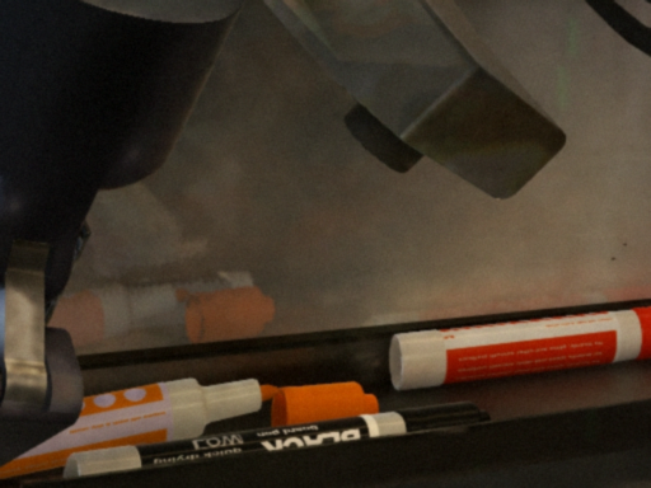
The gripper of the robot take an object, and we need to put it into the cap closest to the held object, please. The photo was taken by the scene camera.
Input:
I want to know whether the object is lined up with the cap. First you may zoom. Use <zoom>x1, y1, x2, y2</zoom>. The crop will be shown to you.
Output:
<zoom>130, 290, 320, 480</zoom>
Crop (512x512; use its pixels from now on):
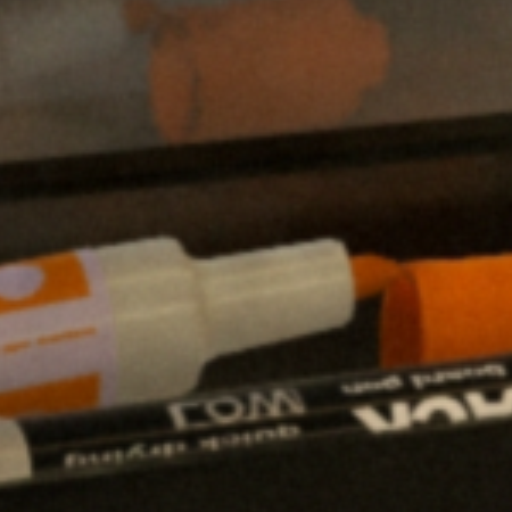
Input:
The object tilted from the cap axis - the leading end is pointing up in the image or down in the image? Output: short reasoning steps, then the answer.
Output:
Leading end at [398, 270]
30 mm back along its center line: [132, 307]
If it were straight, that would be at [131, 276]
The difference has a component of 31.6 px down in the image
At about 9.37 px/mm, that's 31.6 / 9.37 = 3.4 mm
Its back end leans asin(3.4 / 30) = 7° that way, so its leading end points up in the image
Answer: up
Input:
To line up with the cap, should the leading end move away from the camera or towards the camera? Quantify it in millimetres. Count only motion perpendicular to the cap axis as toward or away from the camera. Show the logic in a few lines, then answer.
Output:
Leading end at [398, 270], cap at [402, 344]
Gap along the axis ≈ 1.8 mm
Pushed straight in, it lands at [413, 270]
Its miss has a component of 12.6 px towards the camera
Scale that way ≈ 2.69 px/mm
Offset = 12.6 / 2.69 = 4.7 mm
Answer: 4.7 mm away
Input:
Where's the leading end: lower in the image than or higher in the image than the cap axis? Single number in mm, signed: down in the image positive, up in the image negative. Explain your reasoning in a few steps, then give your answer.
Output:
Leading end at [398, 270], cap at [402, 344]
Gap along the axis ≈ 1.8 mm
Pushed straight in, it lands at [413, 270]
Its miss has a component of 73.6 px up in the image
Scale that way ≈ 9.11 px/mm
Offset = 73.6 / 9.11 = 8.1 mm
Answer: -8.1
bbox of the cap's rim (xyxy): [384, 281, 421, 407]
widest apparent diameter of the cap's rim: 127 px
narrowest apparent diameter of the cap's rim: 37 px
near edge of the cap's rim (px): [421, 344]
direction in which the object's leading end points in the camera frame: [0.94, -0.10, 0.32]
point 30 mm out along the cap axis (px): [138, 351]
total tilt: 7°
